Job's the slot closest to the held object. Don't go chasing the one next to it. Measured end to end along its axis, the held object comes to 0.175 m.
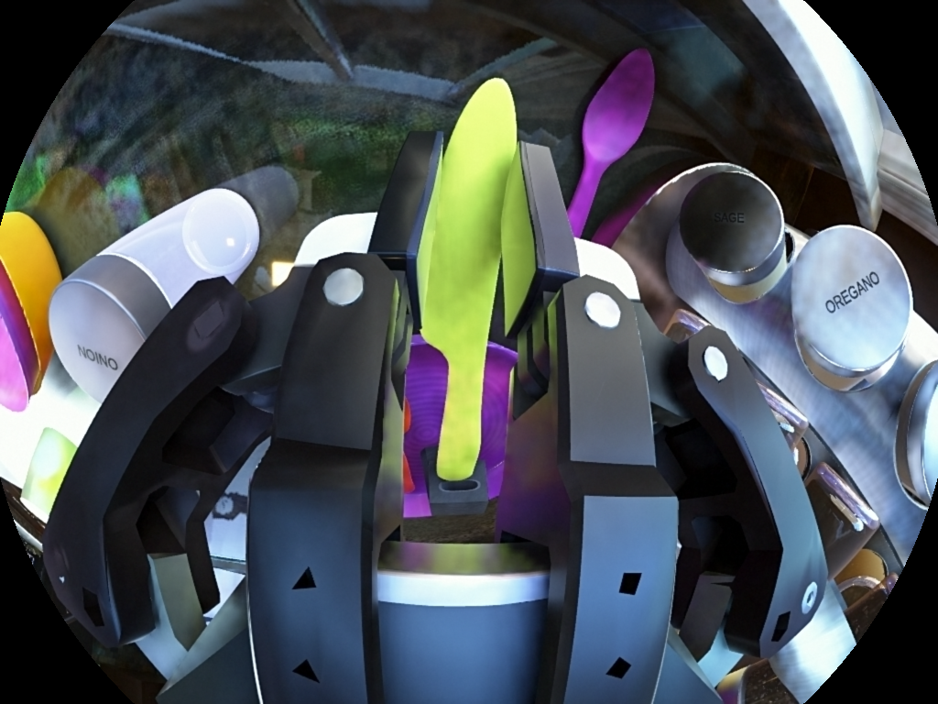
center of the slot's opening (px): (459, 485)
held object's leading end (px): (454, 478)
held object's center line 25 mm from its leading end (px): (456, 457)
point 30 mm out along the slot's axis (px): (461, 467)
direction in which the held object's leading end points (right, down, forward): [-0.08, 0.72, 0.69]
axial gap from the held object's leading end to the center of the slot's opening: 10 mm
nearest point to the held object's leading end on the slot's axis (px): (460, 480)
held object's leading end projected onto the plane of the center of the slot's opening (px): (454, 484)
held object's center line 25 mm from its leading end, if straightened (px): (456, 462)

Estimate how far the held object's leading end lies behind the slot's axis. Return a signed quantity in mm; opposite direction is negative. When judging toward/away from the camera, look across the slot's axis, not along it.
0

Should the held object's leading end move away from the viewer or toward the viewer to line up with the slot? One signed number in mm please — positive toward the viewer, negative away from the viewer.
0

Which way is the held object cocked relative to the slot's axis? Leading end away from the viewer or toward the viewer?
toward
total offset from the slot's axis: 3 mm
